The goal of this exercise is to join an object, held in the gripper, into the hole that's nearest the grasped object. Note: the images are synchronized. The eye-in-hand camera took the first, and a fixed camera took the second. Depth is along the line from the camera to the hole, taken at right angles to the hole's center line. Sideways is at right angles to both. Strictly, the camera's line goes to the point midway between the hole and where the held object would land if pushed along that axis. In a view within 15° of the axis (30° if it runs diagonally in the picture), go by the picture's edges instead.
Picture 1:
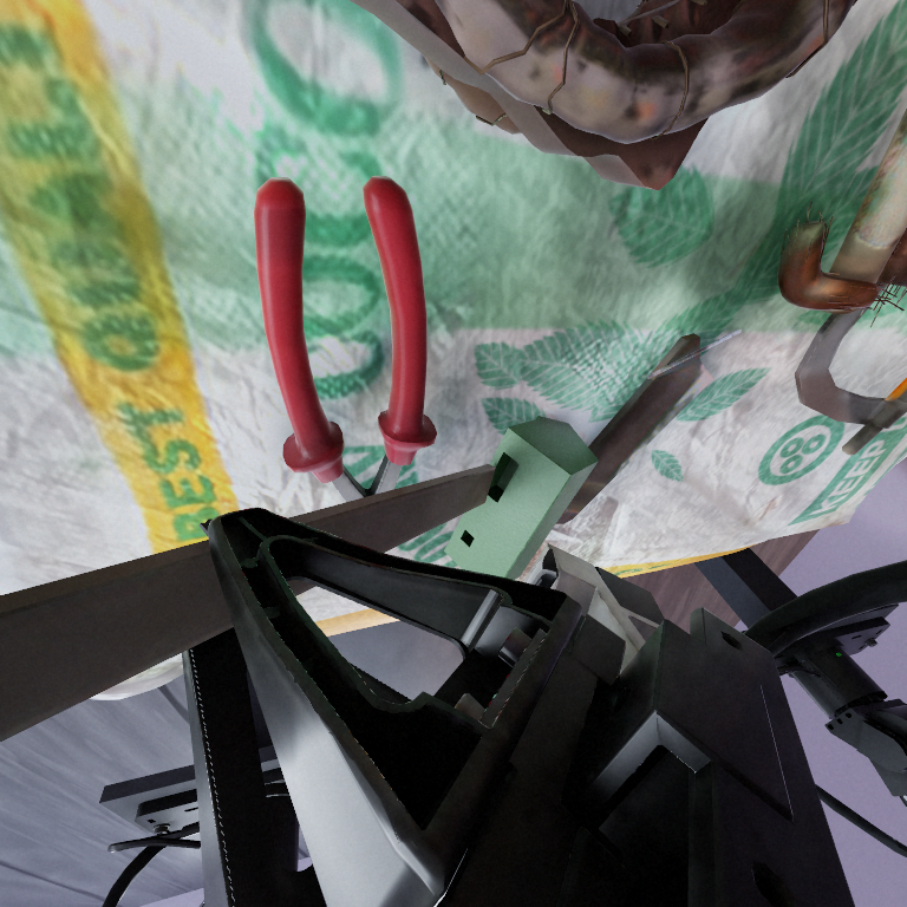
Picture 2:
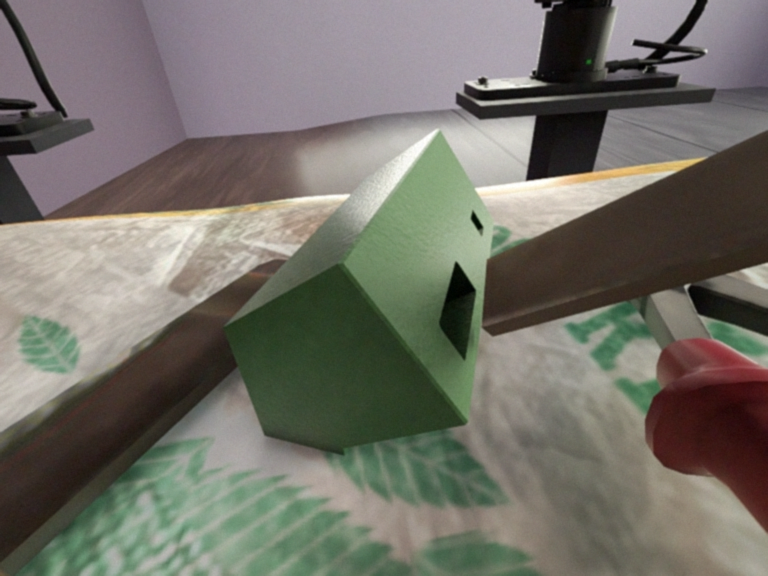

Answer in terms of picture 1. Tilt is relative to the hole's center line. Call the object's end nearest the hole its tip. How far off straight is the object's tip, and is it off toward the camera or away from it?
11.4°, away from the camera
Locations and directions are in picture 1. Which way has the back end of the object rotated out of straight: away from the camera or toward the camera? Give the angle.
Toward the camera, 11.4°
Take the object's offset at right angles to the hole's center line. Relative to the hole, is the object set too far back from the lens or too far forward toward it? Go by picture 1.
Too far back from the lens, 5.7 mm.
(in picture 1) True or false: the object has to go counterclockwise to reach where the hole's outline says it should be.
False.
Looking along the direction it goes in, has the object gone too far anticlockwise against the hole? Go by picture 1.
Yes
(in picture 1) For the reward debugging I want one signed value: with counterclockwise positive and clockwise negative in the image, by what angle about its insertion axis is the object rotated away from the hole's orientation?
14.8°
